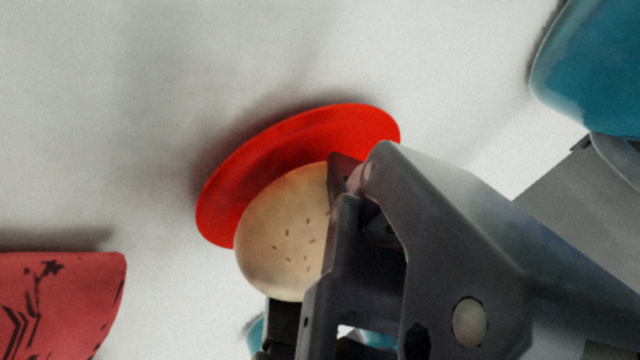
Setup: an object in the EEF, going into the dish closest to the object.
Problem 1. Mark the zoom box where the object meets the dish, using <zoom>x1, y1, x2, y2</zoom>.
<zoom>120, 20, 460, 360</zoom>
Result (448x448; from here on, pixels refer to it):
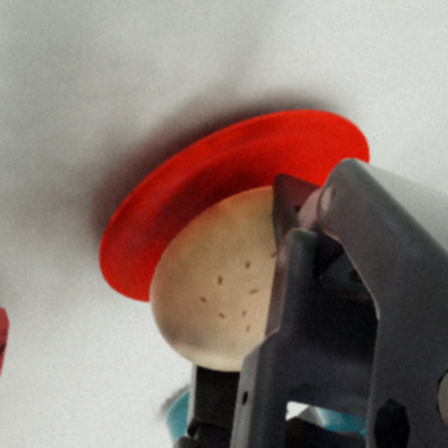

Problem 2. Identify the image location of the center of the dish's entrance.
[242, 225]

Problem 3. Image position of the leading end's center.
[252, 269]

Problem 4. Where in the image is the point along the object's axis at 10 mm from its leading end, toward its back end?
[263, 290]

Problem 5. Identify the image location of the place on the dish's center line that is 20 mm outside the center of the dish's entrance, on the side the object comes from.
[268, 272]

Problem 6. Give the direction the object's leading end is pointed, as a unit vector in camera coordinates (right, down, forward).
[-0.37, -0.57, 0.73]

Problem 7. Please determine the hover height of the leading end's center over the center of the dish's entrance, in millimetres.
16 mm

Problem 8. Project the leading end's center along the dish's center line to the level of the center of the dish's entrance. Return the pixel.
[231, 230]

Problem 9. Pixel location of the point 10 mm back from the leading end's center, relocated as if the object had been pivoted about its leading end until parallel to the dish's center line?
[266, 294]

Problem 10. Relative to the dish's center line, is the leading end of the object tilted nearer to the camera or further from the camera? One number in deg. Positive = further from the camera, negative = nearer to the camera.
18
